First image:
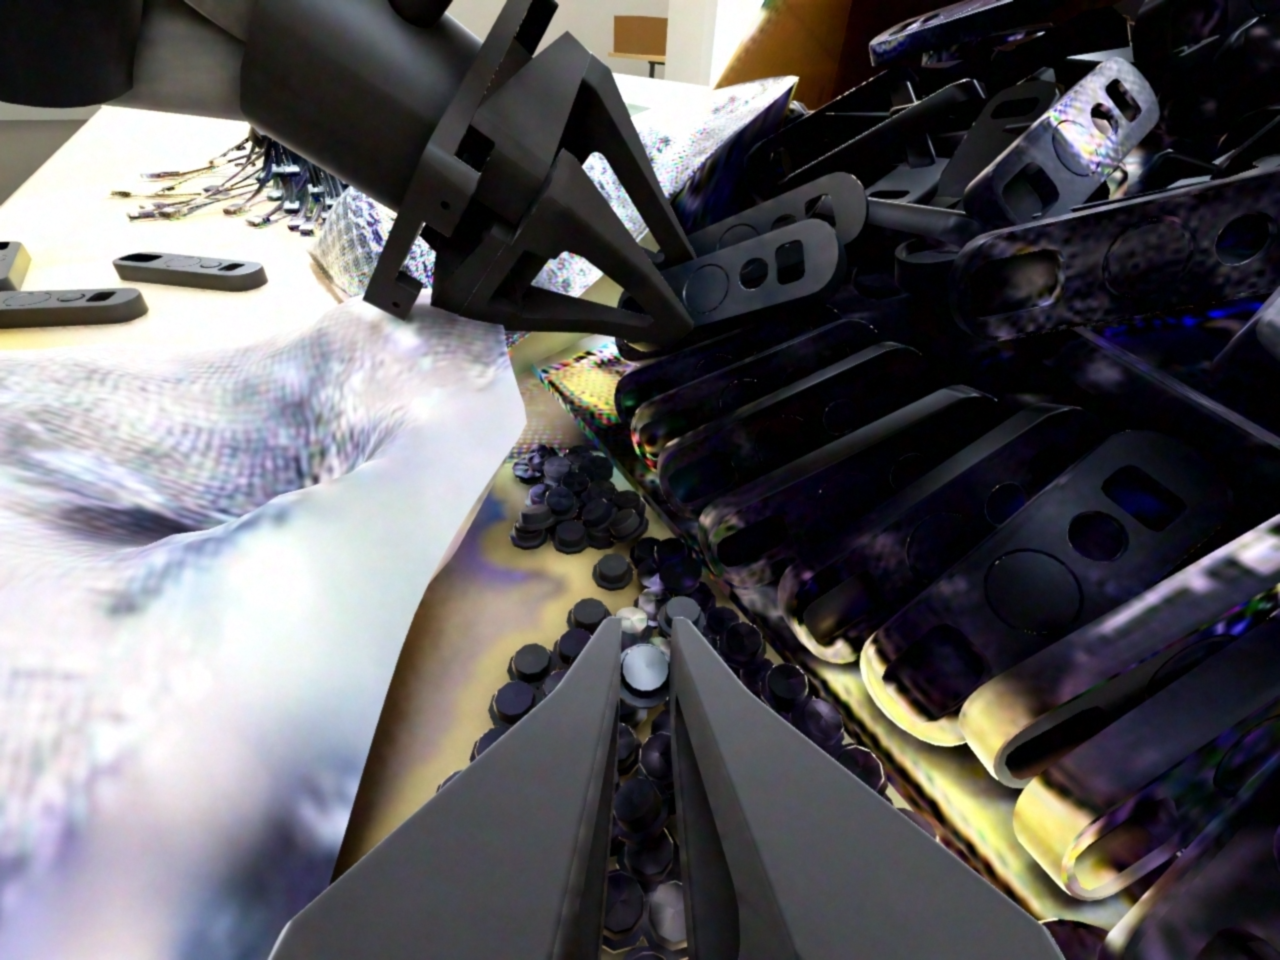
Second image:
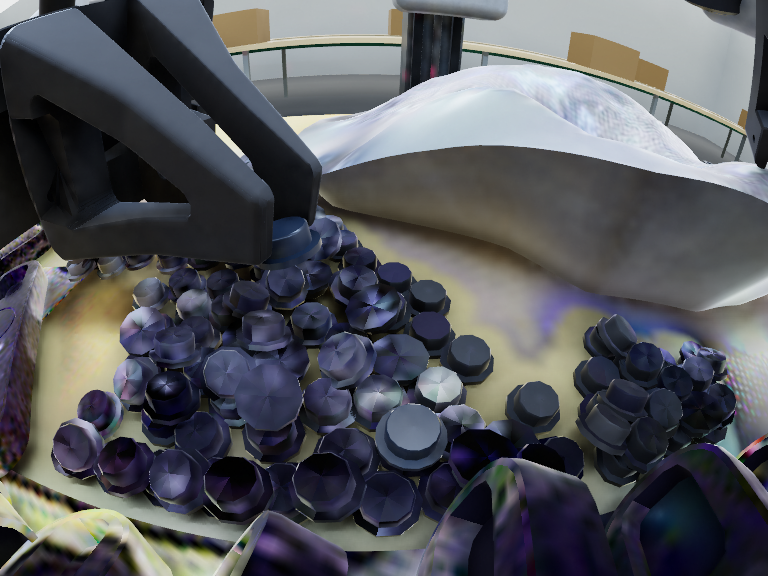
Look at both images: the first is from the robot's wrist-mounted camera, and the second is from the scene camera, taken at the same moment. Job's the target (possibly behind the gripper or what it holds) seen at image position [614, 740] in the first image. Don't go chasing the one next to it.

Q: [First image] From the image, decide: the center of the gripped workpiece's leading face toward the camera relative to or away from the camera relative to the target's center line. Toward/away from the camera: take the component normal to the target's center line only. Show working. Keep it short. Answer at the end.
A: The first image: leading end at (644, 676), target at (614, 740)
The second image: leading end at (288, 251), target at (310, 314)
Let g be the gap along the axis, d the offset away from the first image's camera, and s the offset to the right in the first image
s ≈ 5.5 mm
In the first image it looks 12.2 mm out along the axis: 0.46 g + 0.89 d - 0.04 s = 12.2
In the second image it looks 12.2 mm out along the axis: 0.71 g - 0.5 d - 0.5 s = 12.2
Solving: g = 22.6 mm, d = 2.3 mm
=> away

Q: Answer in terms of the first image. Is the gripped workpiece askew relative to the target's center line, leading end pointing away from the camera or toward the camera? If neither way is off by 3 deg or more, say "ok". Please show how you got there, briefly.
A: Leading end at (644, 676)
10 mm back along its center line: (646, 657)
If it were straight, that would be at (647, 647)
The difference has a component of 9.6 px toward the camera
At about 4.38 px/mm, that's 9.6 / 4.38 = 2.2 mm
Its upper end leans asin(2.2 / 10) = 13° that way, so its leading end points away from the camera
=> away

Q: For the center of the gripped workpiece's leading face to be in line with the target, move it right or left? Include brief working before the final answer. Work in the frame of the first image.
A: Leading end at (644, 676), target at (614, 740)
Gap along the axis ≈ 22.6 mm
Pushed straight on, it lands at (639, 732)
Its miss has a component of 24.0 px right
Scale that way ≈ 4.35 px/mm
Offset = 24.0 / 4.35 = 5.5 mm
=> left

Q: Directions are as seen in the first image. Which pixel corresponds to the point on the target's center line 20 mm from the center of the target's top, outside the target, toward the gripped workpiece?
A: (616, 691)

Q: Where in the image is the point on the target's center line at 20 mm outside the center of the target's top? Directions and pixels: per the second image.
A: (300, 245)

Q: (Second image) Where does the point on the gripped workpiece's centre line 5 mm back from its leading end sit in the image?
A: (280, 227)

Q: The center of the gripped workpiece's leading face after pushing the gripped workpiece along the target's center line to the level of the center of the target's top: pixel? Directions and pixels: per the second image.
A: (302, 332)

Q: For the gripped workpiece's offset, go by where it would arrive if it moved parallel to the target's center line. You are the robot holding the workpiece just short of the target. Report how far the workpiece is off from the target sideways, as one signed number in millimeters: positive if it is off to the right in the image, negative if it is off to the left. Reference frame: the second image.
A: -2.5 mm

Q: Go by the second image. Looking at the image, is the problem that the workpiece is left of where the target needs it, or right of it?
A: It's left of it.
